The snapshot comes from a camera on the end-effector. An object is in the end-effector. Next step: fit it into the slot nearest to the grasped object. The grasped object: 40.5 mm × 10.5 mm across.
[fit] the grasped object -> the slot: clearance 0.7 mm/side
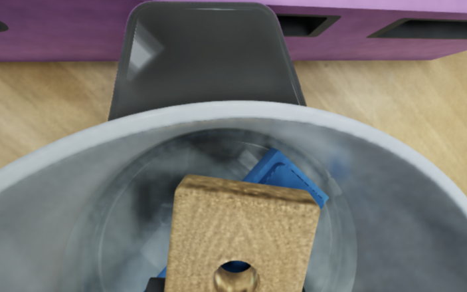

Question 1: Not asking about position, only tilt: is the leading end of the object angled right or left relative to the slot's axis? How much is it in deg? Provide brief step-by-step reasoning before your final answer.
Leading end at (249, 188)
30 mm back along its center line: (234, 276)
If it were straight, that would be at (253, 284)
The difference has a component of 19.6 px left
At about 3.21 px/mm, that's 19.6 / 3.21 = 6.1 mm
Its back end leans asin(6.1 / 30) = 12° that way, so its leading end points right
So: Right, 12 degrees
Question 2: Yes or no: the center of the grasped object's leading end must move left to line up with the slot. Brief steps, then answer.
Leading end at (249, 188), slot at (248, 25)
Gap along the axis ≈ 46.5 mm
Pushed straight in, it lands at (241, 25)
Its miss has a component of 7.2 px left
Scale that way ≈ 3.56 px/mm
Offset = 7.2 / 3.56 = 2.0 mm
So: No
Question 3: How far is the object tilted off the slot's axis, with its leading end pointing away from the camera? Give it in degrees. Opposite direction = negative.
-5
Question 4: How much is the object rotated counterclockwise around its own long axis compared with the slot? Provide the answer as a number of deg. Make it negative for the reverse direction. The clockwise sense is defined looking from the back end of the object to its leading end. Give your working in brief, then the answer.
Across its leading end, its midline runs from (180, 178) to (315, 197)
Matched to the slot, that would run from (178, 182) to (311, 193)
So it's rolled about 7° counterclockwise
So: 7
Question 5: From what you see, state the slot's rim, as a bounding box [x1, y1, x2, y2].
[166, 11, 328, 35]
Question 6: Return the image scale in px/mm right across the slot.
3.6
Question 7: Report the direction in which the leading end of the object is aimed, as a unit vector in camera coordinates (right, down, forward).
[0.15, -0.98, -0.15]
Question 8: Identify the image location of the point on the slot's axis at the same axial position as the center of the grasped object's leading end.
(255, 187)
